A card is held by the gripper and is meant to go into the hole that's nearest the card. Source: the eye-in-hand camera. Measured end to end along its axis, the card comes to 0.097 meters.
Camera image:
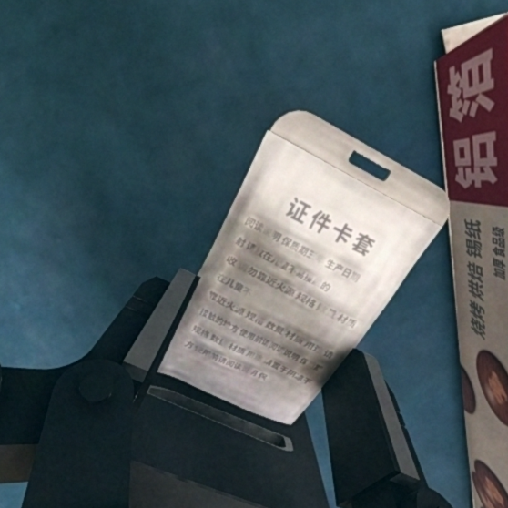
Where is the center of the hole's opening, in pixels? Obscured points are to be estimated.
(219, 417)

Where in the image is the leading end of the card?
(225, 399)

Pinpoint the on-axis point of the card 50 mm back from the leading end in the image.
(290, 290)

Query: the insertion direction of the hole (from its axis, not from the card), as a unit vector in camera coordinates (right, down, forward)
[-0.46, 0.86, 0.23]

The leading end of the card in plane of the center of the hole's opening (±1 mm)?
No

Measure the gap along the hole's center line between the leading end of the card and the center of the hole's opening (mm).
12.8 mm

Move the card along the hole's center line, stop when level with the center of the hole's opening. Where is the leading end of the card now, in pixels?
(210, 424)

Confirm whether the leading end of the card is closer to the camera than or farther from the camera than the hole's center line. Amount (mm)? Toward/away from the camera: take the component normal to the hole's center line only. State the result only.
Closer, 5.9 mm

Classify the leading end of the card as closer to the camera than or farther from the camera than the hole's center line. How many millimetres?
Closer, 5.9 mm

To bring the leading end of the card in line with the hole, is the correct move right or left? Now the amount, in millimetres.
Right, 1.8 mm

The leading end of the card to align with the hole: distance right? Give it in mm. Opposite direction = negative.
1.8

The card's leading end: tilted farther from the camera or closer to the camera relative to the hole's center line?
Farther

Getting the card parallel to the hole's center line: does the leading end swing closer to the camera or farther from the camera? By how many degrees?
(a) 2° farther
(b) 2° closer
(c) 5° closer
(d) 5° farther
c

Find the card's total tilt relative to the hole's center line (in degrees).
5°
